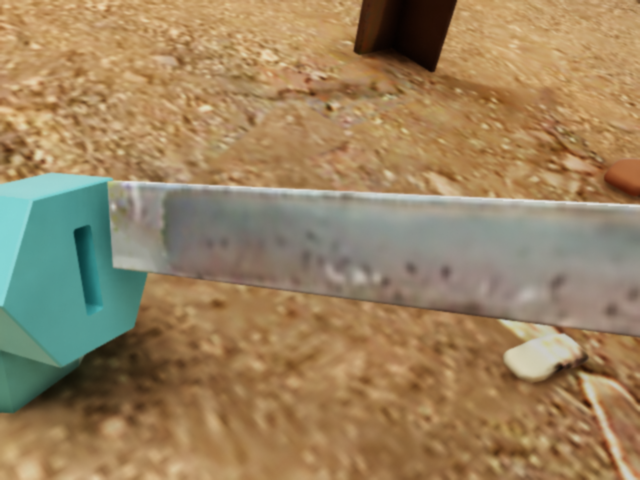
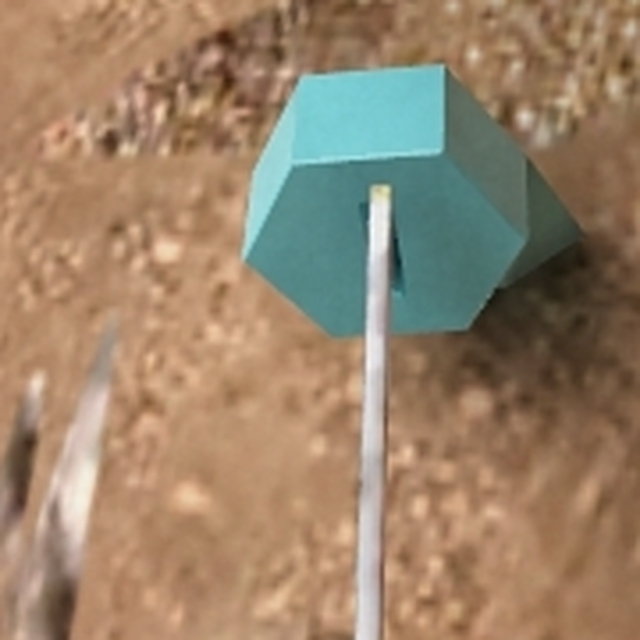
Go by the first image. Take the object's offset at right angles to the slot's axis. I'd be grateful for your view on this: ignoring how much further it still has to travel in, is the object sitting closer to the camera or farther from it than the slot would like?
closer

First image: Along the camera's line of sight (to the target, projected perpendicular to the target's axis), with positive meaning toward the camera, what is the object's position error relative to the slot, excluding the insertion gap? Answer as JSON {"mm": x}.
{"mm": 3}

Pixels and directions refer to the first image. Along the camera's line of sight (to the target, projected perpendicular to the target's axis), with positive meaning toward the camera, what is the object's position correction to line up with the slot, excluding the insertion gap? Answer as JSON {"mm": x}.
{"mm": -3}

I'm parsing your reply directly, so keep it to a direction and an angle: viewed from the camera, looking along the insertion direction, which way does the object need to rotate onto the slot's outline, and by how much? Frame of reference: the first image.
counterclockwise 7°

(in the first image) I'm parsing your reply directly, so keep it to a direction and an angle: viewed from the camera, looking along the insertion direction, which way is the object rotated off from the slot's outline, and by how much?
clockwise 7°

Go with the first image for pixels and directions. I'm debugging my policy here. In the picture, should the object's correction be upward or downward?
Downward

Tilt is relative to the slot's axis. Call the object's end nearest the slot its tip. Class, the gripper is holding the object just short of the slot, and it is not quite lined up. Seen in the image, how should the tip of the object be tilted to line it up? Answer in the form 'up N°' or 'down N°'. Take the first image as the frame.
up 2°

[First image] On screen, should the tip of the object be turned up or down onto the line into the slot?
up

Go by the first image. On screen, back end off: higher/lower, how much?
Higher, 2°
